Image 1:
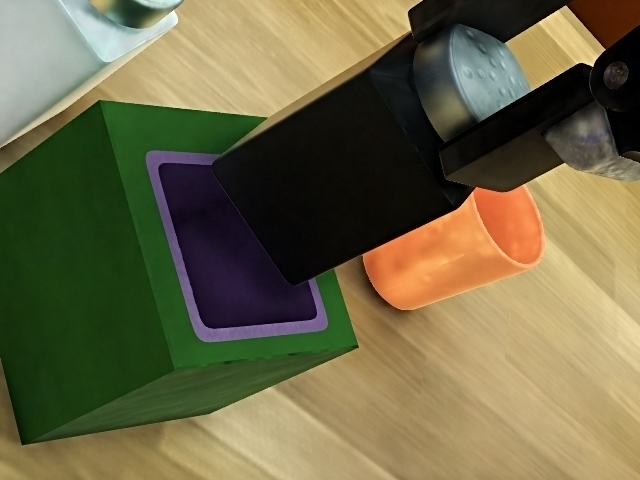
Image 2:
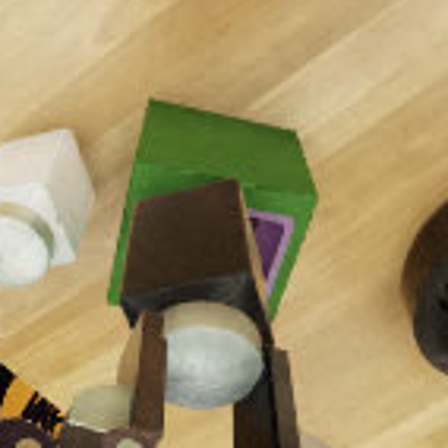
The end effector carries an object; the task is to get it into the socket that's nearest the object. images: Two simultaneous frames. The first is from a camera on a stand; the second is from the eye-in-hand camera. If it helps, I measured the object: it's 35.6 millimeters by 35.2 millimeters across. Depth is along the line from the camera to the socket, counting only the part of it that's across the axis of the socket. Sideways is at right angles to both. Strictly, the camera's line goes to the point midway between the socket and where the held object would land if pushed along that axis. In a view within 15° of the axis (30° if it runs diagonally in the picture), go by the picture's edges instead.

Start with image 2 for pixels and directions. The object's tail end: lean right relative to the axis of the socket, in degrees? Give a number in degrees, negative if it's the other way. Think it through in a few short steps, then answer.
Leading end at (198, 231)
50 mm back along its center line: (200, 332)
If it were straight, that would be at (197, 331)
The difference has a component of 3.2 px right
At about 3.76 px/mm, that's 3.2 / 3.76 = 0.9 mm
Its tail end leans asin(0.9 / 50) = 1° that way, so its leading end points left
Final answer: +1
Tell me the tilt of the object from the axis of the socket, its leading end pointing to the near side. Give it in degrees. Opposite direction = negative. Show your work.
Leading end at (198, 231)
50 mm back along its center line: (200, 332)
If it were straight, that would be at (197, 331)
The difference has a component of 0.7 px to the far side
At about 2.72 px/mm, that's 0.7 / 2.72 = 0.3 mm
Its tail end leans asin(0.3 / 50) = 0° that way
Final answer: 0
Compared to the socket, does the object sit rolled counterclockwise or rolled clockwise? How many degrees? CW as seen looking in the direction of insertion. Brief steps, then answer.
Across its leading end, its midline runs from (147, 242) to (249, 219)
Matched to the socket, that would run from (145, 221) to (249, 240)
So it's rolled about 28° counterclockwise
Final answer: counterclockwise, 28°
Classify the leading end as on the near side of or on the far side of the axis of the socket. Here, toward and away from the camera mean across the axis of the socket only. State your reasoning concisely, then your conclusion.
Image 2: leading end at (198, 231), socket at (216, 259)
Image 1: leading end at (281, 199), socket at (240, 243)
Let g be the gap along the axis, d the offset away from image 2's camera, and s the offset to the right in image 2
s ≈ -6.0 mm
In image 2 it looks -9.6 mm out along the axis: 0.58 g + 0.81 d + 0.02 s = -9.6
In image 1 it looks 14.0 mm out along the axis: 0.77 g - 0.64 d - 0.06 s = 14.0
Solving: g = 5.0 mm, d = -15.3 mm
Final answer: near side
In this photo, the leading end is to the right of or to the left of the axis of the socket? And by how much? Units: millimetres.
left, 6.0 mm
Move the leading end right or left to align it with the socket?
right
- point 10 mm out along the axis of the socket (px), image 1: (269, 227)
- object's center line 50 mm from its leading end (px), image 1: (439, 112)
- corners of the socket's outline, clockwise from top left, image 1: (154, 161), (273, 168), (320, 319), (203, 330)
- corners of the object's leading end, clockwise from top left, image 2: (131, 199), (237, 174), (261, 260), (162, 282)
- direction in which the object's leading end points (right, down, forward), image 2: [-0.09, -0.33, 0.94]
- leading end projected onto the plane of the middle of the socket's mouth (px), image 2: (198, 223)
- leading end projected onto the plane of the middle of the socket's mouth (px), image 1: (267, 207)
